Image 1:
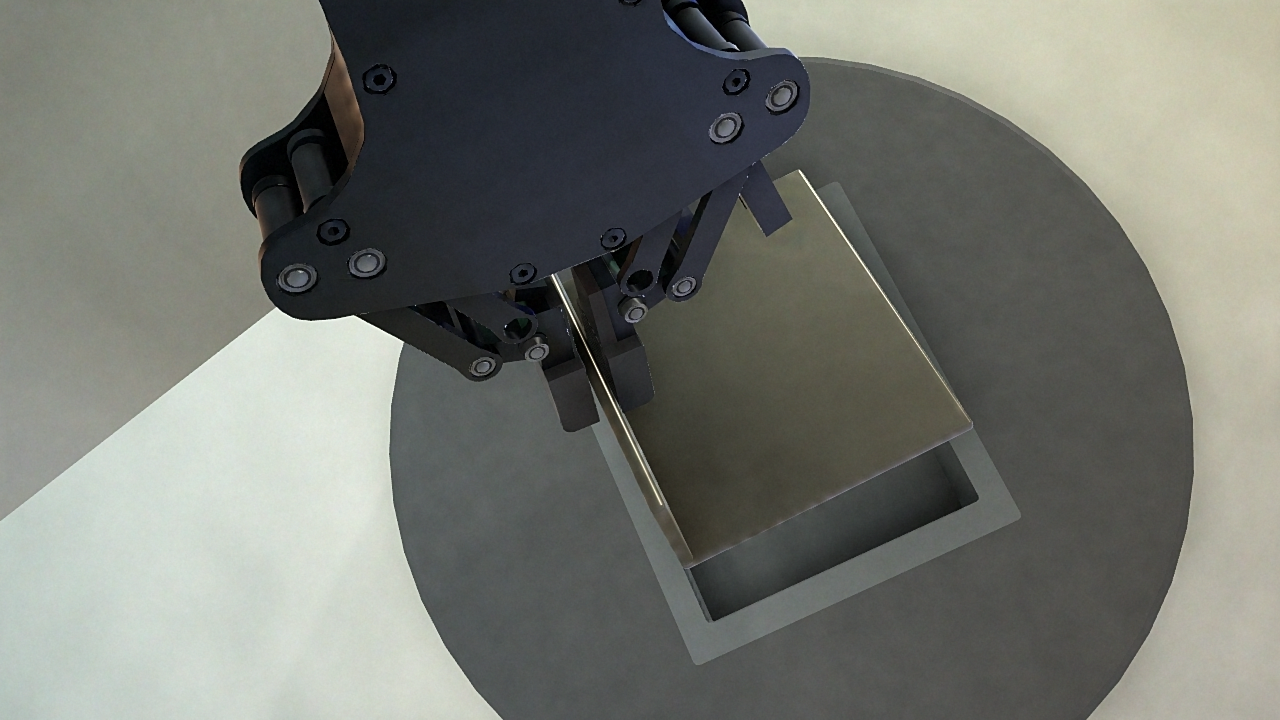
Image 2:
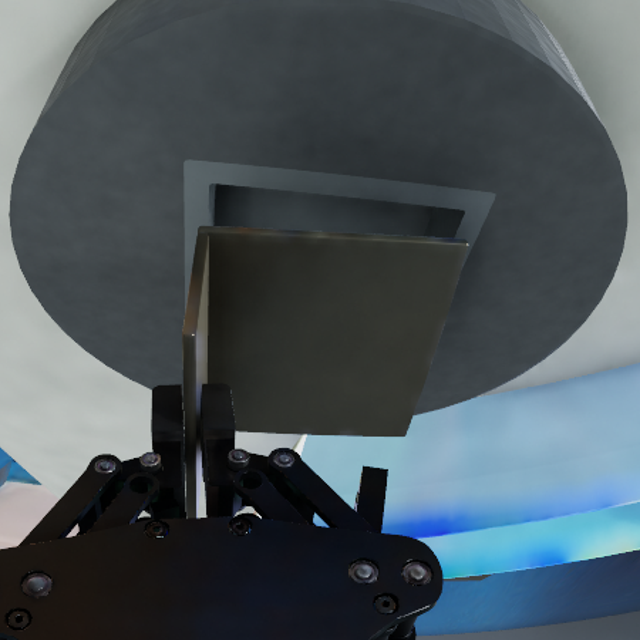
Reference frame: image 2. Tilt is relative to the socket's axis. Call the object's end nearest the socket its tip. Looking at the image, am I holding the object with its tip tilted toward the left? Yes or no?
Yes

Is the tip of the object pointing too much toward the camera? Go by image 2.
No

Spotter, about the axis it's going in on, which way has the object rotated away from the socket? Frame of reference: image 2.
Counterclockwise

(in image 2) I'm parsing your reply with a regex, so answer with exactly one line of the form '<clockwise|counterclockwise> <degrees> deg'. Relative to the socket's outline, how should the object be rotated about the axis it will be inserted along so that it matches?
clockwise 2 deg

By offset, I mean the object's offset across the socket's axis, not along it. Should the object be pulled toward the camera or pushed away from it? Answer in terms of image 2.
pushed
